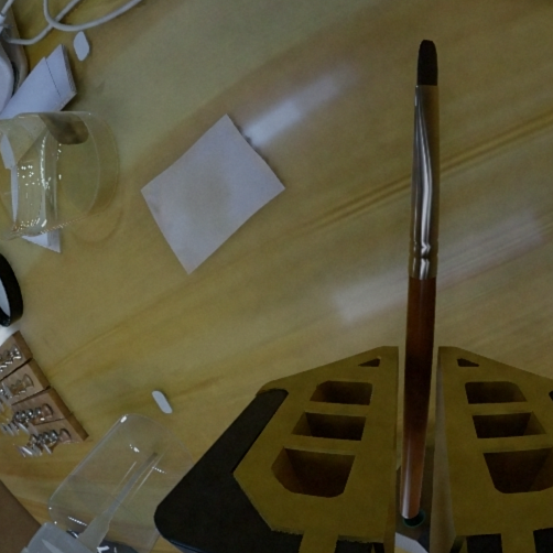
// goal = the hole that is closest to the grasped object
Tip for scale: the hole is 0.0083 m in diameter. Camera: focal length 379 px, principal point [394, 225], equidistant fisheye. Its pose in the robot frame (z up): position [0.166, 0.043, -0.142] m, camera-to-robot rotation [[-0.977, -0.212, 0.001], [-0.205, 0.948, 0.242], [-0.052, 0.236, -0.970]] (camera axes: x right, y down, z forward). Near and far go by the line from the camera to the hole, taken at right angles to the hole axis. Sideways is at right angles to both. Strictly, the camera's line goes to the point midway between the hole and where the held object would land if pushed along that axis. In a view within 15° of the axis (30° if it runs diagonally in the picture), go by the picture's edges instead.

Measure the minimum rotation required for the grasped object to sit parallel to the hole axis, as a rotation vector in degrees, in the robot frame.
[6, 4, 25]

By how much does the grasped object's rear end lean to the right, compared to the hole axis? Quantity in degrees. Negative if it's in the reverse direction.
17

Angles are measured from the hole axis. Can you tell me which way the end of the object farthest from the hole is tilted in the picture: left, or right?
Right

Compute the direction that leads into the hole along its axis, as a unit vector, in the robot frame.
[-0.59, 0.81, 0.00]

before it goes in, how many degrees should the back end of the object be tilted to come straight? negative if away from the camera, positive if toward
-20°

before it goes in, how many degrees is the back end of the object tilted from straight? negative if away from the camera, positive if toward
+20°
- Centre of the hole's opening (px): [414, 517]
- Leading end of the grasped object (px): [409, 512]
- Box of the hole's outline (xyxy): [404, 509, 424, 526]
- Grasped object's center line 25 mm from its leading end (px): [411, 482]
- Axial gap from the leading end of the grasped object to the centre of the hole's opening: 4.7 mm
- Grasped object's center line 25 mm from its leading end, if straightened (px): [380, 478]
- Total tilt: 26°
